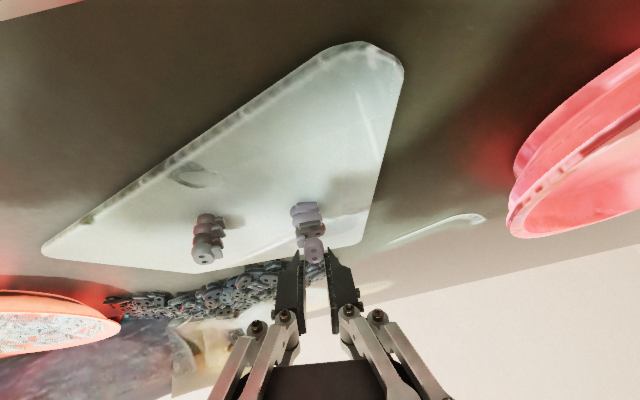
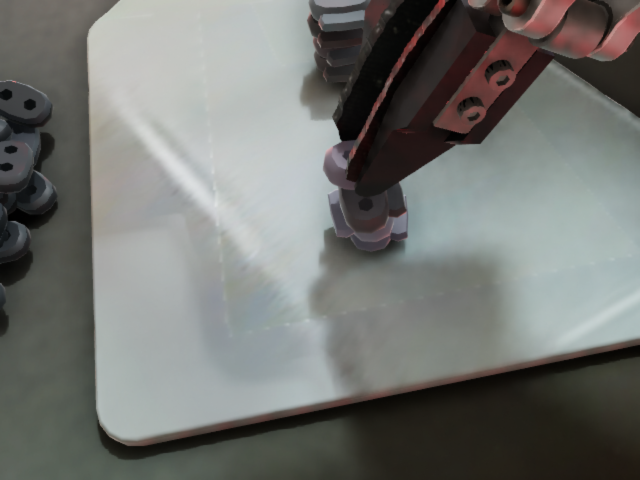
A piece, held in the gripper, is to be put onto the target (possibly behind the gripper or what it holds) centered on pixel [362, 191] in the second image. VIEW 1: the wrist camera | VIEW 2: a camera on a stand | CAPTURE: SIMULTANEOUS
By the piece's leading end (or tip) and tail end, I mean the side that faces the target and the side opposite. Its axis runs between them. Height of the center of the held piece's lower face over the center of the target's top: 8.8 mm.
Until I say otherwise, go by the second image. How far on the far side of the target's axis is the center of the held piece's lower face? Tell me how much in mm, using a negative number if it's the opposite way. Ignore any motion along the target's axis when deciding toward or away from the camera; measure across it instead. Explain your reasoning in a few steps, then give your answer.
The second image: leading end at (361,173), target at (362,191)
The first image: leading end at (313,246), target at (311,235)
Let g be the gap along the axis, d the offset away from the second image's camera, and s the offset to the right in the second image
s ≈ -0.1 mm
In the second image it looks 4.9 mm out along the axis: 0.54 g + 0.84 d = 4.9
In the first image it looks 8.0 mm out along the axis: 0.91 g - 0.07 d - 0.42 s = 8.0
Solving: g = 8.8 mm, d = 0.2 mm
Answer: 0.2
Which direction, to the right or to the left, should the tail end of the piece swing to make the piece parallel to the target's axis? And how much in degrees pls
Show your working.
Leading end at (361,173)
10 mm back along its center line: (368,148)
If it were straight, that would be at (359,152)
The difference has a component of 10.0 px to the right
At about 3.82 px/mm, that's 10.0 / 3.82 = 2.6 mm
Its tail end leans asin(2.6 / 10) = 15° that way, so its leading end points to the left
Answer: 15° left
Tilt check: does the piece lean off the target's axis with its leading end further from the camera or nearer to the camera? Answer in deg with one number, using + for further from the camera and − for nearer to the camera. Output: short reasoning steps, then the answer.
Leading end at (361,173)
10 mm back along its center line: (368,148)
If it were straight, that would be at (359,152)
The difference has a component of 4.2 px further from the camera
At about 3.1 px/mm, that's 4.2 / 3.1 = 1.4 mm
Its tail end leans asin(1.4 / 10) = 8° that way, so its leading end points nearer to the camera
Answer: -8
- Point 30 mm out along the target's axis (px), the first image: (319,276)
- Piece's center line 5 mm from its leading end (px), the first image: (313,252)
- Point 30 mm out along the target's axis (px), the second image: (357,126)
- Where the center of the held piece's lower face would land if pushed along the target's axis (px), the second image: (362,191)
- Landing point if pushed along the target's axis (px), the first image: (311,235)
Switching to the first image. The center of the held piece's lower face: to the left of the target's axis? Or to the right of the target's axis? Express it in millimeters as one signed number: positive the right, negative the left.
-0.2
